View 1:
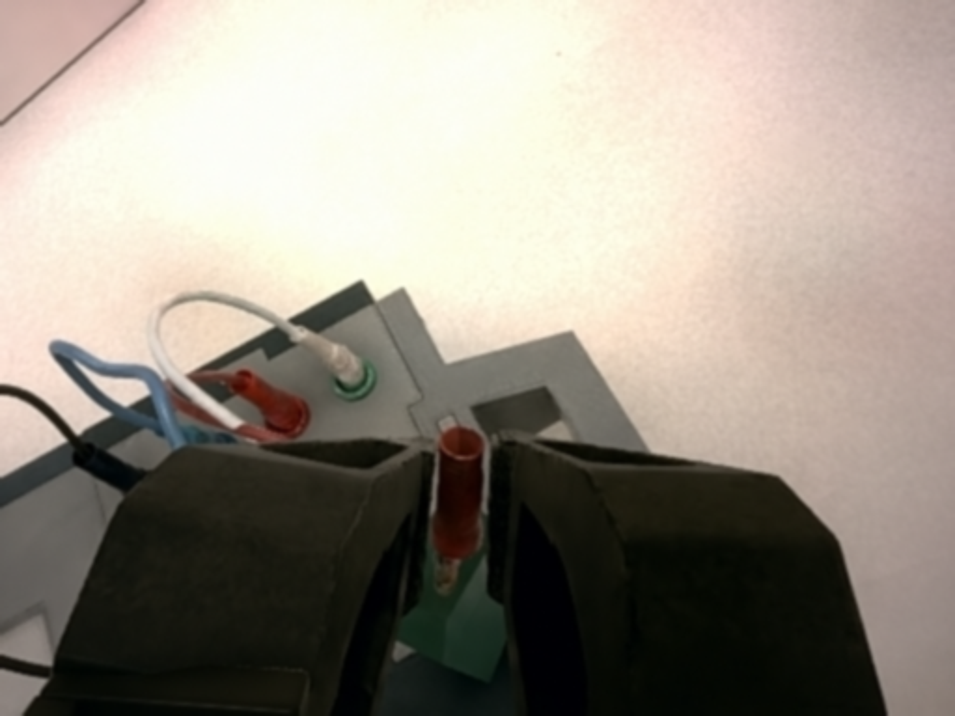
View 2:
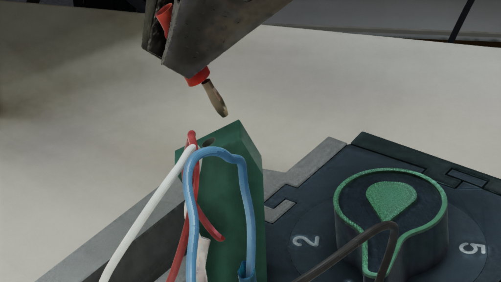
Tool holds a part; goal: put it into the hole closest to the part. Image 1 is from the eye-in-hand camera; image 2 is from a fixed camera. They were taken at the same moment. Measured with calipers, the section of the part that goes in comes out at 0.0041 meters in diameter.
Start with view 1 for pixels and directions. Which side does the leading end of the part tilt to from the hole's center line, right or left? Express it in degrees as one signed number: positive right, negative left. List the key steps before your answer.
Leading end at (444, 591)
30 mm back along its center line: (452, 500)
If it were straight, that would be at (451, 492)
The difference has a component of 1.4 px right
At about 6.24 px/mm, that's 1.4 / 6.24 = 0.2 mm
Its tail end leans asin(0.2 / 30) = 0° that way
=> 0

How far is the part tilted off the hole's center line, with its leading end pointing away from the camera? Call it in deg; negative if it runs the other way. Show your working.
If it were straight, the part would be seen about 31° from end-on
It's seen about 28° from end-on
Its tail end leans 31 - 28 = 3° closer to the camera, so its leading end points farther from the camera
=> 3

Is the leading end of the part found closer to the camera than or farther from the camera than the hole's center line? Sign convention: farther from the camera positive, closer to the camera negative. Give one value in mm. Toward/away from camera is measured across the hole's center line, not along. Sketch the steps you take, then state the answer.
View 1: leading end at (444, 591), hole at (447, 558)
View 2: leading end at (225, 115), hole at (208, 142)
Let g be the gap along the axis, d the offset away from view 1's camera, and s the offset to the right in view 1
s ≈ -0.1 mm
In view 1 it looks -5.9 mm out along the axis: 0.54 g + 0.84 d = -5.9
In view 2 it looks 4.8 mm out along the axis: 0.91 g - 0.07 d + 0.41 s = 4.8
Solving: g = 4.6 mm, d = -10.0 mm
=> -10.0
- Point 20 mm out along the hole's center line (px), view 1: (451, 497)
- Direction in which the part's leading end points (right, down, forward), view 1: [-0.07, 0.68, 0.73]
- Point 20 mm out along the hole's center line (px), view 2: (179, 96)
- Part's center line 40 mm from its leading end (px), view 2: (172, 18)
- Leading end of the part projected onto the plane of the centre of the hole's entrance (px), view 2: (231, 125)
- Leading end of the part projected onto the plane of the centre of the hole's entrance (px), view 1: (443, 603)

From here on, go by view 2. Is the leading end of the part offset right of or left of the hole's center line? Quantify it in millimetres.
Right, 9.8 mm

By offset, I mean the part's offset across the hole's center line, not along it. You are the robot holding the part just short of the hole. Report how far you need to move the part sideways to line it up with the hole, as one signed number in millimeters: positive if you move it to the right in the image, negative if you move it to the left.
-9.8 mm
